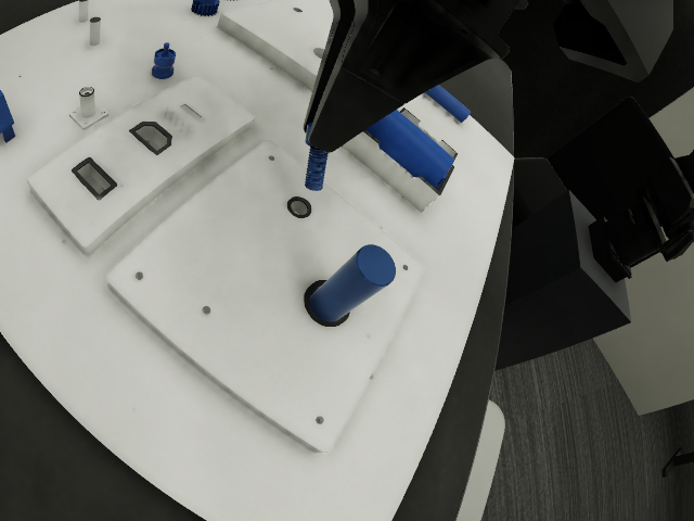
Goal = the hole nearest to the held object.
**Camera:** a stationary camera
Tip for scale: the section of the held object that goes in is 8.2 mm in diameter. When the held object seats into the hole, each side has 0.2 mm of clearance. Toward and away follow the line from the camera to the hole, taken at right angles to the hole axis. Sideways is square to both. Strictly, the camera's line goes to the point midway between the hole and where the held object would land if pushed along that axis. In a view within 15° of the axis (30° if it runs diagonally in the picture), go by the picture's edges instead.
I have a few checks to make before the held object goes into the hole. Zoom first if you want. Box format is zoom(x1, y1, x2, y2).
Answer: zoom(230, 100, 350, 220)
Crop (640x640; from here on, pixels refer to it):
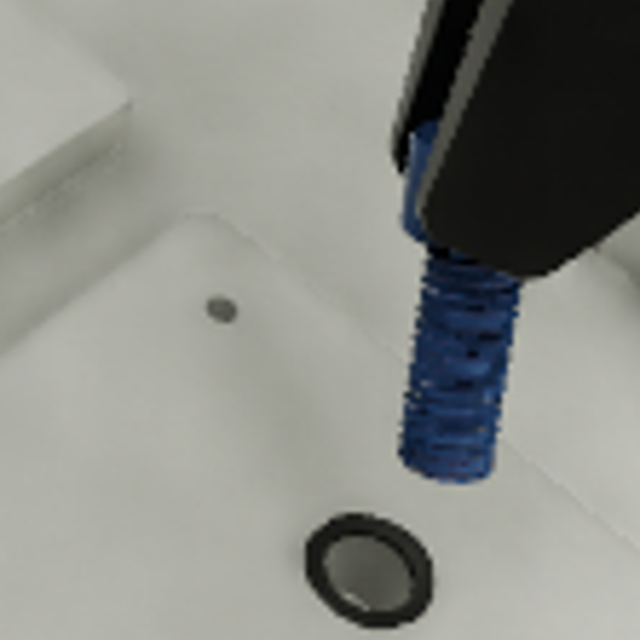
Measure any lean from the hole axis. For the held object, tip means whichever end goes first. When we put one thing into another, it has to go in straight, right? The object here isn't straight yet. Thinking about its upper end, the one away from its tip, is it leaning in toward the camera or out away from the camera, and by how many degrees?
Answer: Out away from the camera, 19 degrees.
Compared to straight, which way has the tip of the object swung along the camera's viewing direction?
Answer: Toward the camera
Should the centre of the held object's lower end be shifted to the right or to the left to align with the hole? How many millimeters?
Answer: 0.5 mm left
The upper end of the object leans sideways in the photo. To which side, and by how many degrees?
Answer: Left, 22°
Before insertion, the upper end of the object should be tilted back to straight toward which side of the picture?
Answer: Right
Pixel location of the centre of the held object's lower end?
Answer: [444, 463]
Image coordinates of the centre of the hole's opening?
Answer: [371, 570]
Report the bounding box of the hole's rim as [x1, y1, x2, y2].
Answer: [325, 531, 415, 610]
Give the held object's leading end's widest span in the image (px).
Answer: 98
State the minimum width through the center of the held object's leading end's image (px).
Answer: 42
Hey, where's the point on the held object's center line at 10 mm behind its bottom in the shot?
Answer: [461, 355]
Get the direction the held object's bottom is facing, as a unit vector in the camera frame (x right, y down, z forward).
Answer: [-0.18, 0.79, 0.59]
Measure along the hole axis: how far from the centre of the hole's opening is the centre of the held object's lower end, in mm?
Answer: 17.7 mm
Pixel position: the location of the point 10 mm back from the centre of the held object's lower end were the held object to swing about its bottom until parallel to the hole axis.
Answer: [491, 391]
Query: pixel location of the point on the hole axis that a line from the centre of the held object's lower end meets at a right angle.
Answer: [442, 457]
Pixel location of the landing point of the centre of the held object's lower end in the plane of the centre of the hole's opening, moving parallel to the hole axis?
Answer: [373, 576]
